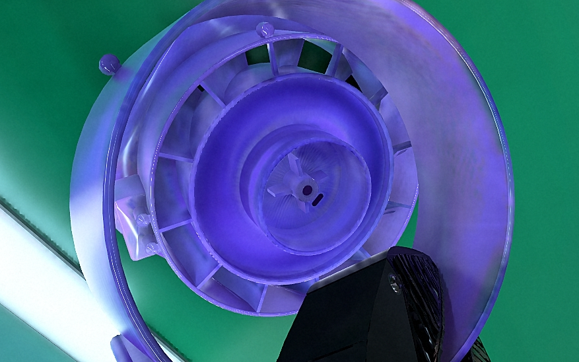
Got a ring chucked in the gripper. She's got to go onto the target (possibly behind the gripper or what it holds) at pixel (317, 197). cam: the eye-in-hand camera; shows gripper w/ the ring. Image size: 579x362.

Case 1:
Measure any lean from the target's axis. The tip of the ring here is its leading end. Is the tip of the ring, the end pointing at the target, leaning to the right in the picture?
No

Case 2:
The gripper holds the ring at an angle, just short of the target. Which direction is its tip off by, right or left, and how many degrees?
Left, 3.8 degrees

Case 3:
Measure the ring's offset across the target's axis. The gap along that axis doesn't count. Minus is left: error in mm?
-27.8 mm

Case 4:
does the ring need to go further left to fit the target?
no
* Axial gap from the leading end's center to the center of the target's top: 21.9 mm
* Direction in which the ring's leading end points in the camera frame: [-0.40, 0.06, 0.91]

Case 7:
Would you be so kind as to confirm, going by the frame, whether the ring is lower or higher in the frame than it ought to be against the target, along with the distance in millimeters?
Higher, 12.8 mm

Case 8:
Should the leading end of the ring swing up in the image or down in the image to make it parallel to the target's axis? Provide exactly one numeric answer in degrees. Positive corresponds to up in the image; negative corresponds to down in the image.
17.8

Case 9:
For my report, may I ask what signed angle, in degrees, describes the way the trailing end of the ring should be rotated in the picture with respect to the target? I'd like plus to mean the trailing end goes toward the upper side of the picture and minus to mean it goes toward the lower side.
-17.8°
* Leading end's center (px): (270, 194)
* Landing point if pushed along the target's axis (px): (250, 175)
